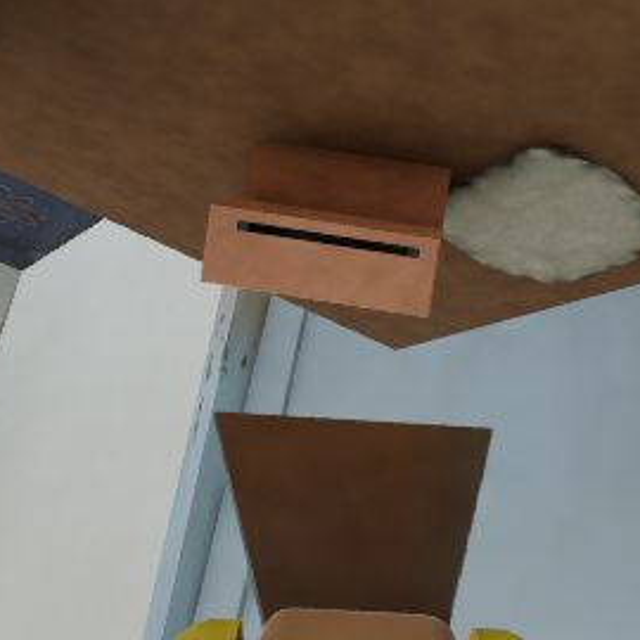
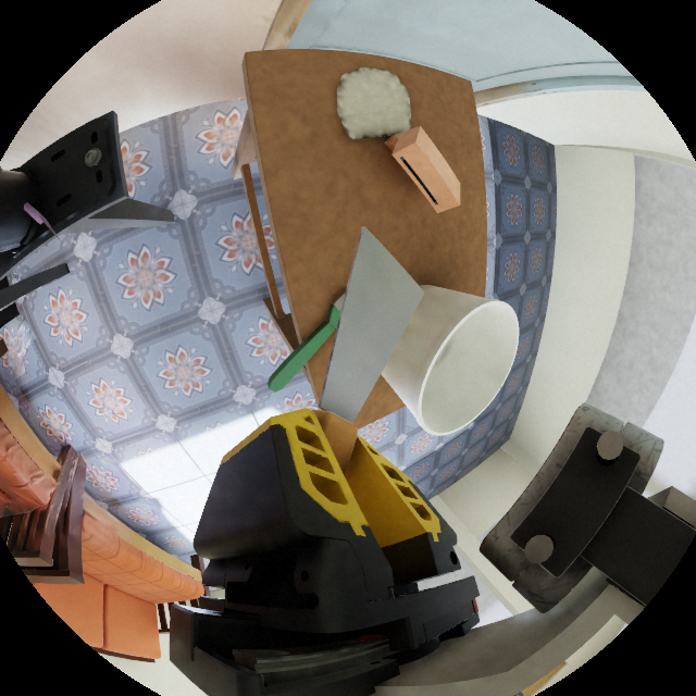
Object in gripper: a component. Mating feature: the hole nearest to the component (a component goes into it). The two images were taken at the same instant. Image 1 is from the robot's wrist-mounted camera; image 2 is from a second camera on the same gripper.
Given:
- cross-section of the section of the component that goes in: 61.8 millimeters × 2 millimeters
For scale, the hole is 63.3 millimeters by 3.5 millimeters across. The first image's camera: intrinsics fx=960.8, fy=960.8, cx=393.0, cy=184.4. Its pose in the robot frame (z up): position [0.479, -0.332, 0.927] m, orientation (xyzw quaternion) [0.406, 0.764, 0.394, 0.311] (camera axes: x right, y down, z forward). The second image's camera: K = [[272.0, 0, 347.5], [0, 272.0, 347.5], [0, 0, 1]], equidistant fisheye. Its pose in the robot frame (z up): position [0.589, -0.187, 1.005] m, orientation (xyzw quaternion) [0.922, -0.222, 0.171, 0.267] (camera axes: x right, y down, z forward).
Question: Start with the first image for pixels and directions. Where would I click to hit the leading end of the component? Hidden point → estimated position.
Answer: [354, 423]
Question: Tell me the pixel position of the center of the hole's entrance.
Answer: [327, 239]
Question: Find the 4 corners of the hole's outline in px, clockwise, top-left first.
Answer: [248, 222], [408, 247], [407, 256], [247, 231]
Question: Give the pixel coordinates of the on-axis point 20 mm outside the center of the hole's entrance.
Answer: [320, 243]
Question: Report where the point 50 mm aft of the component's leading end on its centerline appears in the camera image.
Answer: [353, 507]
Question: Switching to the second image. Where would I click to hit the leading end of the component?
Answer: [396, 261]
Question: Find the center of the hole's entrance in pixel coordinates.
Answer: [420, 181]
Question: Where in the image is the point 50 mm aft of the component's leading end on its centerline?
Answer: [371, 326]
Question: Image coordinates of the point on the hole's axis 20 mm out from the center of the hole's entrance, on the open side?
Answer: [418, 190]
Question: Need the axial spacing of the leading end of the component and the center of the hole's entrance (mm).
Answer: 159 mm
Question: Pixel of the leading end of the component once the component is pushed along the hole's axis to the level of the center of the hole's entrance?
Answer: [422, 151]
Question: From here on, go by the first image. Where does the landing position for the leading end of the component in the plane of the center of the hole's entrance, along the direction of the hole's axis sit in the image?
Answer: [396, 310]
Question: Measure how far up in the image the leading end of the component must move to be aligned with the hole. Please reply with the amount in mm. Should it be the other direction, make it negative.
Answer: 27
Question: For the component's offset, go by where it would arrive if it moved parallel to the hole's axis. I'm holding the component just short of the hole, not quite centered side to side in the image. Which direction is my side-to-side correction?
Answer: Leftward.
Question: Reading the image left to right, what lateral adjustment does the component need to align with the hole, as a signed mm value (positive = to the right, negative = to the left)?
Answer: -27 mm
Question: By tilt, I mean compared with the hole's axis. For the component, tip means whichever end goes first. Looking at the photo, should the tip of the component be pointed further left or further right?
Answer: It should be pointed further right.
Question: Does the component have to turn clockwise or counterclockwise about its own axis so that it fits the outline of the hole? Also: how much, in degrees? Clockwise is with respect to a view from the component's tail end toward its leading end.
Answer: clockwise, 4°
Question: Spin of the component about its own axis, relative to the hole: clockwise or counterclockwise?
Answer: counterclockwise
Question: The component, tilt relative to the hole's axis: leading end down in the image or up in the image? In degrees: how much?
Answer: up, 1°
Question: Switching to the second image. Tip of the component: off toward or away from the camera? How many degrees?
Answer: Away, 4°
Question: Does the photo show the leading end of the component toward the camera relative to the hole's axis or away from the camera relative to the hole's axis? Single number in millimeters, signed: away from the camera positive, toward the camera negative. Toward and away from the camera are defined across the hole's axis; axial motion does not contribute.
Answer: -38
